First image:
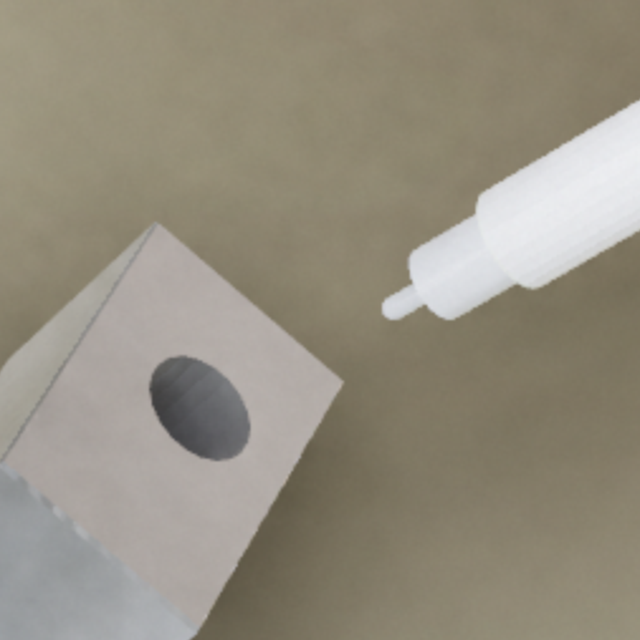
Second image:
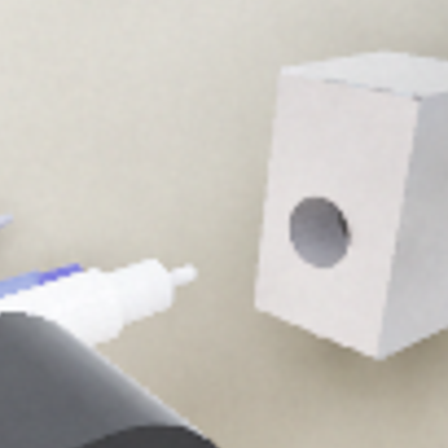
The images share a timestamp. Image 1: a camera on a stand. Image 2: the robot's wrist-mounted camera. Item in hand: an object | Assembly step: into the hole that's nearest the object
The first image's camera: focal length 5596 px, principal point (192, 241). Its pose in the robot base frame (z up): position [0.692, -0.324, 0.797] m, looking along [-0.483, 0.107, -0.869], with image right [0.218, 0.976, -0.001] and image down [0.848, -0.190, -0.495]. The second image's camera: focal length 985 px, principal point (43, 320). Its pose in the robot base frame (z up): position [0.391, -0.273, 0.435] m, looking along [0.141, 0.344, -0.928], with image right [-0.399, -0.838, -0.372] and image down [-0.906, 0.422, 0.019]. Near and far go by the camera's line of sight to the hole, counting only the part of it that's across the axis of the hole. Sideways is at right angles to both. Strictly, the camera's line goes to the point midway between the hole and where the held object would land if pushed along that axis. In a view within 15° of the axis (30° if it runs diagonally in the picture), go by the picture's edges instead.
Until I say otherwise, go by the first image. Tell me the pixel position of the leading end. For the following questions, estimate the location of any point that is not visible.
(385, 313)

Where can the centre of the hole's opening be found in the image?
(200, 408)

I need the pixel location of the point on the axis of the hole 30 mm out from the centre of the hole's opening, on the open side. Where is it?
(356, 269)

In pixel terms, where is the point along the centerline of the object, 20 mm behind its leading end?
(527, 230)

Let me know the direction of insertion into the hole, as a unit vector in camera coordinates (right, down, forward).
[-0.55, 0.52, 0.65]

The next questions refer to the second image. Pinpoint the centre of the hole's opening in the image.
(318, 232)

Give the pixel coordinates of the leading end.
(194, 272)

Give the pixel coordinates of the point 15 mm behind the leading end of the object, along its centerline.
(118, 298)

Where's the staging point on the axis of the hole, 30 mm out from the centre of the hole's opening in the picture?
(202, 270)

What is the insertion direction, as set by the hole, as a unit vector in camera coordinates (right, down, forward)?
[0.78, -0.26, 0.57]

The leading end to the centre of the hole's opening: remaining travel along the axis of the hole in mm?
24.8 mm

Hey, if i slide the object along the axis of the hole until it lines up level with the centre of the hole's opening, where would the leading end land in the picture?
(287, 241)

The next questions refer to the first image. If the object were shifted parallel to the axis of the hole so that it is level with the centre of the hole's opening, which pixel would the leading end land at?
(255, 426)

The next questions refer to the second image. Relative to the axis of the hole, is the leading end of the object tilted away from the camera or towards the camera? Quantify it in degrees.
14 degrees towards

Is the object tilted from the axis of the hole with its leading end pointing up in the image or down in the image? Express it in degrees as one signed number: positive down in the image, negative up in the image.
-1

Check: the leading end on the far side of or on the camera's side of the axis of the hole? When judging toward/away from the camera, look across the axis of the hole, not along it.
Far side

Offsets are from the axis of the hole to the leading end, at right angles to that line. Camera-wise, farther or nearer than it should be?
Farther

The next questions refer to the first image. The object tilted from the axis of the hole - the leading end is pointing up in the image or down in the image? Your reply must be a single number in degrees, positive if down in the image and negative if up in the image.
-10

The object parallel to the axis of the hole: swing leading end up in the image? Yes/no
No
